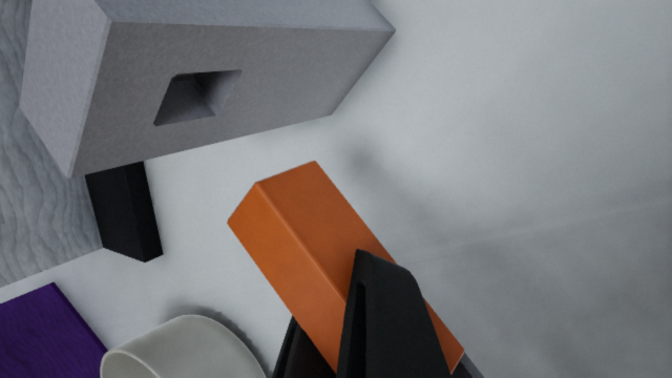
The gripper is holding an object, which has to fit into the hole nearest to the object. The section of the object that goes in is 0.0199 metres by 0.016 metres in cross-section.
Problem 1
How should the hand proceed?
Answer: Move the object 4 mm farther from the camera. Then push it straight in.
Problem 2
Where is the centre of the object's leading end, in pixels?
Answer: [270, 189]
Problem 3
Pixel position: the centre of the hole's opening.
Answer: [199, 97]
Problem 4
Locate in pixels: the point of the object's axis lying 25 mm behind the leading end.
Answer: [338, 279]
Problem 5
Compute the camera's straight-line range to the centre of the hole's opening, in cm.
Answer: 11.1 cm
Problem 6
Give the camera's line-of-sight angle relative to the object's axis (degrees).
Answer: 75 degrees
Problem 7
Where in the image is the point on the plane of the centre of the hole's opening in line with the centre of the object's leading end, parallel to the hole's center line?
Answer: [194, 90]
